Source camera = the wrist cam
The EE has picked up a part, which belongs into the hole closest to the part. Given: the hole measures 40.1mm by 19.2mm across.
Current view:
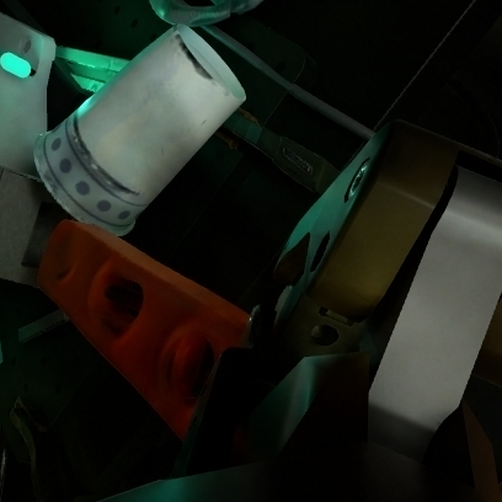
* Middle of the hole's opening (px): [47, 236]
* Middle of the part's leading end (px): [61, 251]
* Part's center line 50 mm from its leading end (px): [104, 285]
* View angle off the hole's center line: 15°
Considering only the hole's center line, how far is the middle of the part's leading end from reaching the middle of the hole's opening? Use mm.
Unclear at this size: roughly 14 to 49 mm. A closer look would help.
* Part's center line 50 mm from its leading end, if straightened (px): [84, 276]
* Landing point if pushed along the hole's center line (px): [47, 236]
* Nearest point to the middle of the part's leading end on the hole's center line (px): [61, 251]
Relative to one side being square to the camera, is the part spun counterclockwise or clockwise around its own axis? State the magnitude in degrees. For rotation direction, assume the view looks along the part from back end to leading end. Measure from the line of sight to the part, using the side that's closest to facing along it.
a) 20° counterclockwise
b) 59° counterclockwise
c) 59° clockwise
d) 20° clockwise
a
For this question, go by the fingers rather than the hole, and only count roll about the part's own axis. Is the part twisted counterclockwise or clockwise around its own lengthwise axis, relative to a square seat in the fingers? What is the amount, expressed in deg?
0°
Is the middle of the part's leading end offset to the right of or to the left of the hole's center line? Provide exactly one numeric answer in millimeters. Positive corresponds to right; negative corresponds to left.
0
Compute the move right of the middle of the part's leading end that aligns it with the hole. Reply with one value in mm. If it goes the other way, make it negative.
0
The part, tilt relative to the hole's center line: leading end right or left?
Left
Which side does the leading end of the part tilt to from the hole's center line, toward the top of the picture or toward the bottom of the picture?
Up
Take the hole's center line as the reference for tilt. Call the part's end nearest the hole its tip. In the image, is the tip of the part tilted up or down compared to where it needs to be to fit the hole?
up
